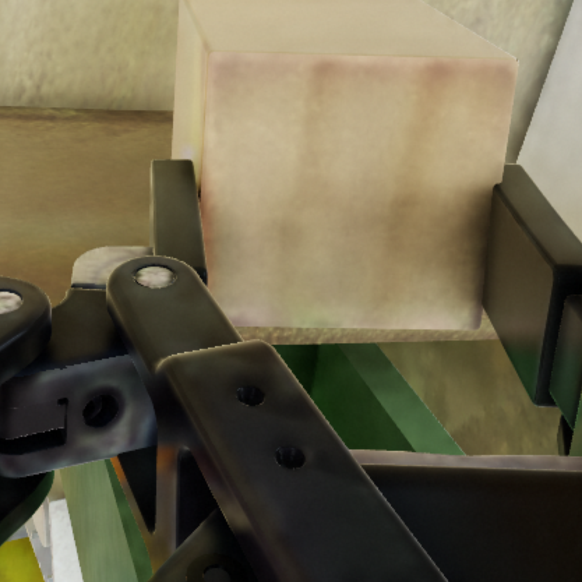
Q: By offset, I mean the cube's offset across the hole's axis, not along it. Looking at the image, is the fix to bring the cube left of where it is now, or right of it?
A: The fix is to bring it left.
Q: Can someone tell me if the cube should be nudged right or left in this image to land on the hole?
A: It should be nudged left.
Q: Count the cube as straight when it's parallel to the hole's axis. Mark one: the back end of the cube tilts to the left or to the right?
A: left
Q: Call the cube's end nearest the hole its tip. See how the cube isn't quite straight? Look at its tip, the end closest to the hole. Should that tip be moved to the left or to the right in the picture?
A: Left
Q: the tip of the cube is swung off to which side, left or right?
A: right
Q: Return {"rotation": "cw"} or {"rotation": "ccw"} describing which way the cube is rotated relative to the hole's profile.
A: {"rotation": "cw"}
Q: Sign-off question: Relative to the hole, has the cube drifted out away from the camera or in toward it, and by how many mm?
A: In toward the camera, 4.4 mm
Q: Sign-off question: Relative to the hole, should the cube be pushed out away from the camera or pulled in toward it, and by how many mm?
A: Out away from the camera, 4.4 mm
